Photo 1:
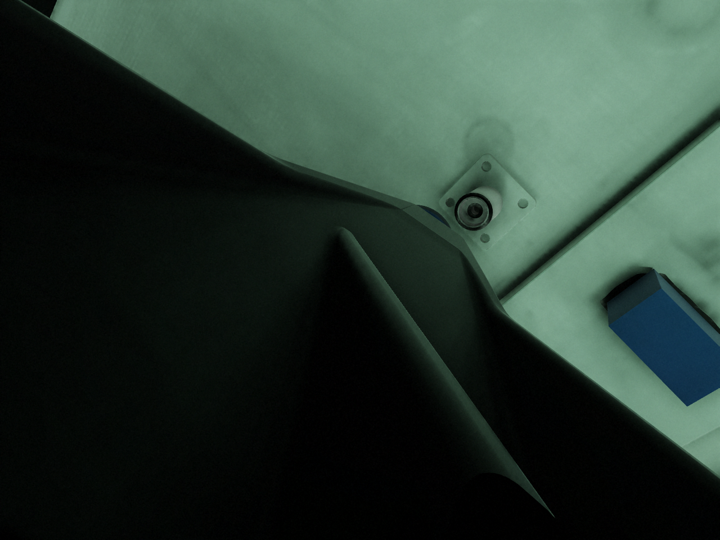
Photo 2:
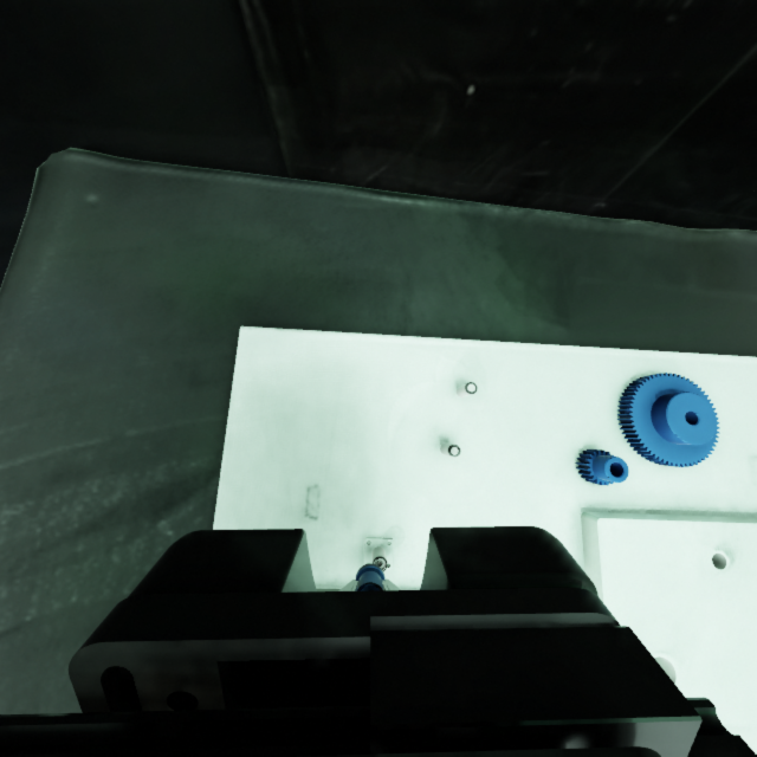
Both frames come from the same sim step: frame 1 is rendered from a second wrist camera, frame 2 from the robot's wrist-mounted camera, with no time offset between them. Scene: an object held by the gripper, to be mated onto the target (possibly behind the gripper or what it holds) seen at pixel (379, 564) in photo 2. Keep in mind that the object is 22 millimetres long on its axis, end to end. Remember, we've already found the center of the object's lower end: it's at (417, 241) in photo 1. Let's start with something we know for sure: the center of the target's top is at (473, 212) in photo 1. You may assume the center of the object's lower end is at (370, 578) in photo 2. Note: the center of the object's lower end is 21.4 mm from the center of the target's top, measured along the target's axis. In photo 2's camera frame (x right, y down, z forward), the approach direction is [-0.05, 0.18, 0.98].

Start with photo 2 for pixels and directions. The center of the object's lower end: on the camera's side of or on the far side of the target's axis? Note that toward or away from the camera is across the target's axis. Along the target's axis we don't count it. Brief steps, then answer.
Photo 2: leading end at (370, 578), target at (379, 564)
Photo 1: leading end at (417, 241), target at (473, 212)
Let g be the gap along the axis, d the offset away from photo 2's camera, and s the offset to the right in photo 2
s ≈ -5.6 mm
In photo 2 it looks 4.8 mm out along the axis: 0.38 g + 0.92 d + 0.03 s = 4.8
In photo 1 it looks -1.9 mm across the axis (down is positive): 0.96 d - 0.27 s = -1.9
Solving: g = 21.7 mm, d = -3.6 mm
So: Camera's side
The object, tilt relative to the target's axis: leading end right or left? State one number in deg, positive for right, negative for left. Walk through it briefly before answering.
Leading end at (370, 578)
10 mm back along its center line: (370, 591)
If it were straight, that would be at (370, 589)
The difference has a component of 0.8 px left
At about 2.21 px/mm, that's 0.8 / 2.21 = 0.4 mm
Its rear end leans asin(0.4 / 10) = 2° that way, so its leading end points right
So: 2
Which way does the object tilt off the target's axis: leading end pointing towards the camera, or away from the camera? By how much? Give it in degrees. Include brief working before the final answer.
Leading end at (370, 578)
10 mm back along its center line: (370, 591)
If it were straight, that would be at (370, 589)
The difference has a component of 2.2 px away from the camera
At about 2.43 px/mm, that's 2.2 / 2.43 = 0.9 mm
Its rear end leans asin(0.9 / 10) = 5° that way, so its leading end points towards the camera
So: Towards, 5 deg
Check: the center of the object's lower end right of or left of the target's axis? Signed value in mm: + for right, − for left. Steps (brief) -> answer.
Leading end at (370, 578), target at (379, 564)
Gap along the axis ≈ 21.4 mm
Pushed straight on, it lands at (369, 559)
Its miss has a component of 10.0 px left
Scale that way ≈ 1.79 px/mm
Offset = 10.0 / 1.79 = 5.6 mm
So: -5.6
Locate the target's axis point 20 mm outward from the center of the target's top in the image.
(382, 583)
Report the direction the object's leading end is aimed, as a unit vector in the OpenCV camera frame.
[-0.02, 0.08, 1.00]
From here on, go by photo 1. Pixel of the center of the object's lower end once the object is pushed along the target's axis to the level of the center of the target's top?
(445, 222)
